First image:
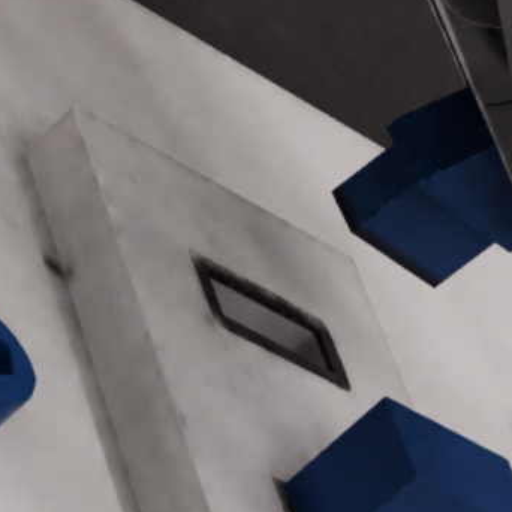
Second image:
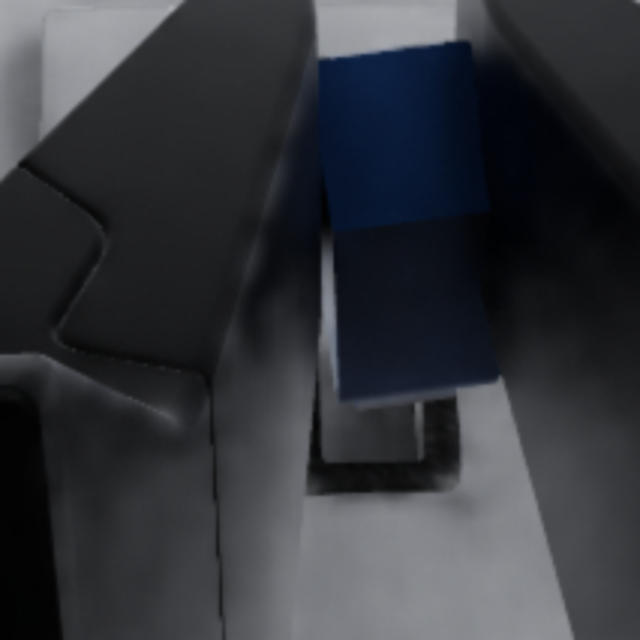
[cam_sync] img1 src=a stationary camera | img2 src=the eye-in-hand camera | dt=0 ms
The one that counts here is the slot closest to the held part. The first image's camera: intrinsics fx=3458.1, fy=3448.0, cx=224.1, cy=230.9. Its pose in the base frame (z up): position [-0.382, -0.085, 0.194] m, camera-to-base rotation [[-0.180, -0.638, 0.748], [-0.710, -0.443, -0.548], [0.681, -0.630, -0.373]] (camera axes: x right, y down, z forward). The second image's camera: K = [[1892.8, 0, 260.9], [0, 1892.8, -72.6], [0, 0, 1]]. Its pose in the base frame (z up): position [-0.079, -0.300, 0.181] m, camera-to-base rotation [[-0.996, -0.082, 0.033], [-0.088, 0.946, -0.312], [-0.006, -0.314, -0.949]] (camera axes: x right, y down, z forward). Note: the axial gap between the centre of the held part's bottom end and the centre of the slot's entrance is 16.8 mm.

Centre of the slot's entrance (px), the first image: [271, 322]
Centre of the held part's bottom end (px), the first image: [383, 240]
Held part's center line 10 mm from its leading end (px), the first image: [449, 190]
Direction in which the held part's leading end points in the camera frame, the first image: [-0.76, 0.59, 0.29]
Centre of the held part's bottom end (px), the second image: [382, 264]
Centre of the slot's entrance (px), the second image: [369, 326]
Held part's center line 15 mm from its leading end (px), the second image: [393, 197]
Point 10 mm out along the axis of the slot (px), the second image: [376, 310]
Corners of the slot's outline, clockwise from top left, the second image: [314, 196], [415, 195], [426, 462], [320, 463]
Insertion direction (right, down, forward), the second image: [0.01, 0.31, 0.95]
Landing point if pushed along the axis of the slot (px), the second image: [370, 297]
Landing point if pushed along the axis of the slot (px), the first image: [284, 329]
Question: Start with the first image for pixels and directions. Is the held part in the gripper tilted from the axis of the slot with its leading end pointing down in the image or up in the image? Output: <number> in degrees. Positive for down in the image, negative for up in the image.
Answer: -4.6
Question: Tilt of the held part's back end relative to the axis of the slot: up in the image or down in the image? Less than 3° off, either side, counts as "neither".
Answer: Down
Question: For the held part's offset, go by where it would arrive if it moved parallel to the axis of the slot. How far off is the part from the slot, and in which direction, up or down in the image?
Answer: 1.6 mm down
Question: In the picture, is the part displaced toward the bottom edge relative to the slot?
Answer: Yes
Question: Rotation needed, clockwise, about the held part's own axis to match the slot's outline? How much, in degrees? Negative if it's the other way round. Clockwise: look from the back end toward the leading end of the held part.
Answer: 6.8
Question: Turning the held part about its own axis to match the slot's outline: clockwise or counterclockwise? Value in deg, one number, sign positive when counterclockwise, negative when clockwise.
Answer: -6.8
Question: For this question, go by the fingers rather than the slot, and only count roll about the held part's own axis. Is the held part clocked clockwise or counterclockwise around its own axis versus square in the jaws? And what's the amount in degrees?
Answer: 5.9° counterclockwise
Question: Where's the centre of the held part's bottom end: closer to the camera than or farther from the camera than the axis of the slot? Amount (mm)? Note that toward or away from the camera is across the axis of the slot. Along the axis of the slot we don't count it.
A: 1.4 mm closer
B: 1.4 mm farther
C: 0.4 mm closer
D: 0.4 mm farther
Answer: B
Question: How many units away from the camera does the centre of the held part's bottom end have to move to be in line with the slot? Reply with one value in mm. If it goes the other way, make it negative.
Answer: -1.4
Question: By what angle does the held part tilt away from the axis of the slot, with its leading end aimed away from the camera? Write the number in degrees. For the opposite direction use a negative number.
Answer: -5.2
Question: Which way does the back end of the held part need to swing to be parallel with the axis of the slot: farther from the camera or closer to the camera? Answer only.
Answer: Closer
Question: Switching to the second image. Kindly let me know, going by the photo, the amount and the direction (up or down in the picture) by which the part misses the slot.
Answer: Up, 2.1 mm
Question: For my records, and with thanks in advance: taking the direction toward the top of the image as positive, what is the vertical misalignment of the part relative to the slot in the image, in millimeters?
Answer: +2.1 mm
